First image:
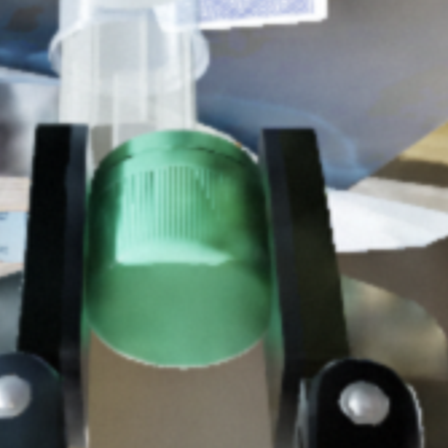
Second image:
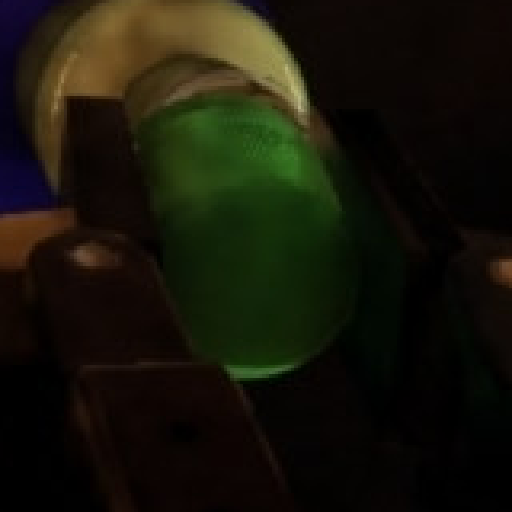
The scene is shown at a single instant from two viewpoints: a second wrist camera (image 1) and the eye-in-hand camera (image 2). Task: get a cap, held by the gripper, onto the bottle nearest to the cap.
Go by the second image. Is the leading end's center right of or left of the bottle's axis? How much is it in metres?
0.0070 m left
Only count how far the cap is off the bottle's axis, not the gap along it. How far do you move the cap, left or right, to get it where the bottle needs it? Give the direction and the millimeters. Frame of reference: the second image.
7.0 mm right
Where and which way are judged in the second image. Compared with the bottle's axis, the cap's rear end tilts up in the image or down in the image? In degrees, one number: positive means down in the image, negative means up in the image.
22
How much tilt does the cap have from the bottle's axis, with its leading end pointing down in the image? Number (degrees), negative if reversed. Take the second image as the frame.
-22
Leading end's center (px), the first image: [177, 192]
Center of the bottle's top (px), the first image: [128, 148]
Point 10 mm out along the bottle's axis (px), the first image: [128, 212]
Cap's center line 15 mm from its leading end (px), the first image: [179, 276]
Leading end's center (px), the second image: [212, 185]
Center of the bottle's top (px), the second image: [257, 172]
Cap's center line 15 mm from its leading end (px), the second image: [235, 254]
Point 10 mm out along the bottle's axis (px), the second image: [276, 184]
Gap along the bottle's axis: 0.0072 m
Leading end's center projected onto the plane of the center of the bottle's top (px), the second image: [201, 177]
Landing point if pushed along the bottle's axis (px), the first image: [176, 145]
